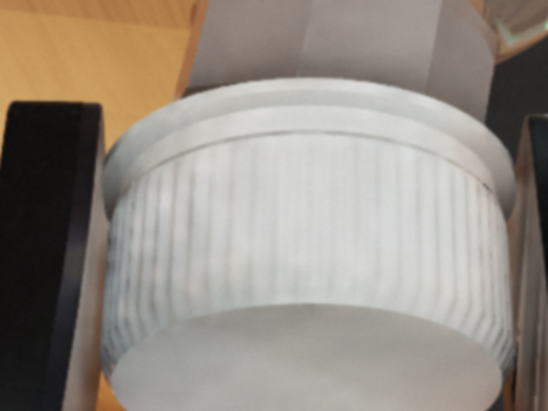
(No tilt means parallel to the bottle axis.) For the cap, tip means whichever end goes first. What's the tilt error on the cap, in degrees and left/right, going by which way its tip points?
10° left
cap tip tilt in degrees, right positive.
-10
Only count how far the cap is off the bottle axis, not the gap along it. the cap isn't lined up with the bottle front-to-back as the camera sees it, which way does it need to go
back, away from the camera
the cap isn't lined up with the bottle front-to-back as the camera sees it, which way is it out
forward, toward the camera
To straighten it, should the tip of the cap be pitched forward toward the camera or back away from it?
The tip should be pitched forward toward the camera.
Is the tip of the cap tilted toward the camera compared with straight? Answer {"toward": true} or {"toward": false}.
{"toward": false}
